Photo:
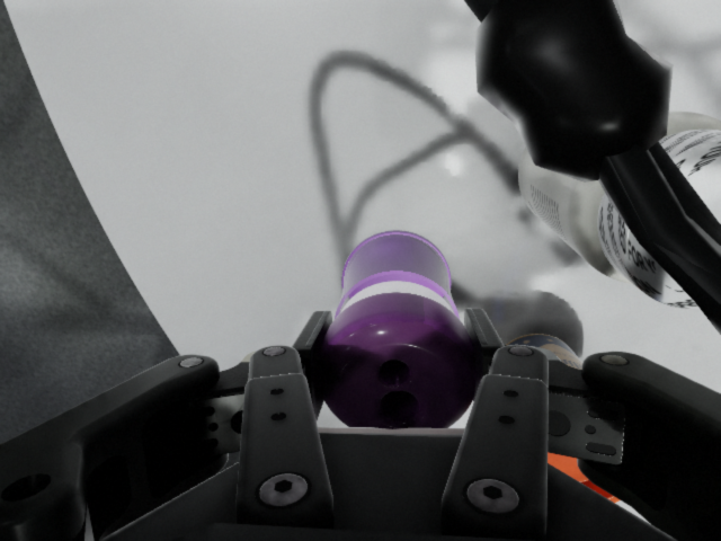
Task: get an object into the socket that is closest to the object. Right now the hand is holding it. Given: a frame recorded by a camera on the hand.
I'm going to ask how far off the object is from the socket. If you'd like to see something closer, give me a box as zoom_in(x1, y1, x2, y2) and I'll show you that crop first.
zoom_in(270, 170, 530, 430)
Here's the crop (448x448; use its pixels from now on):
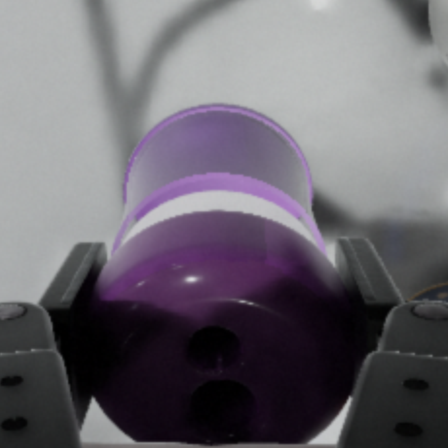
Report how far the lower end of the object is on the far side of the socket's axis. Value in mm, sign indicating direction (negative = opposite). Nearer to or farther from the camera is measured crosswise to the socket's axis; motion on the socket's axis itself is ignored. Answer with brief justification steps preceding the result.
Leading end at [218, 282], socket at [217, 273]
Gap along the axis ≈ 8.2 mm
Pushed straight in, it lands at [218, 262]
Its miss has a component of 11.3 px closer to the camera
Scale that way ≈ 4.43 px/mm
Offset = 11.3 / 4.43 = 2.6 mm
So: -2.6
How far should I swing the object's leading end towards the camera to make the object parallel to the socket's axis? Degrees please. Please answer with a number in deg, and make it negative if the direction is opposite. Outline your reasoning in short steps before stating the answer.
If it were straight, the object would be seen about 29° from end-on
It's seen about 35° from end-on
Its tail end leans 35 - 29 = 6° farther from the camera, so its leading end points closer to the camera
So: -6
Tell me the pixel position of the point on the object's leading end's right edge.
[325, 282]
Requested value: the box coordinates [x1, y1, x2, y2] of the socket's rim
[116, 179, 321, 359]
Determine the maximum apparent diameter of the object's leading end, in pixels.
211 px
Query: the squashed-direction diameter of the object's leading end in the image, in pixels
173 px
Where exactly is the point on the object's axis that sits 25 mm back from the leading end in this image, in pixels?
[218, 371]
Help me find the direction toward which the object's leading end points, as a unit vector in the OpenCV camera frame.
[0.07, -0.46, 0.89]
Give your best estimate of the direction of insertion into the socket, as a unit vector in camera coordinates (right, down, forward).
[0.07, -0.36, 0.93]
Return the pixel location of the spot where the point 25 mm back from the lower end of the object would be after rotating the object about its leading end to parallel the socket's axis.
[219, 358]
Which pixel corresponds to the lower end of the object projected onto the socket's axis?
[218, 294]
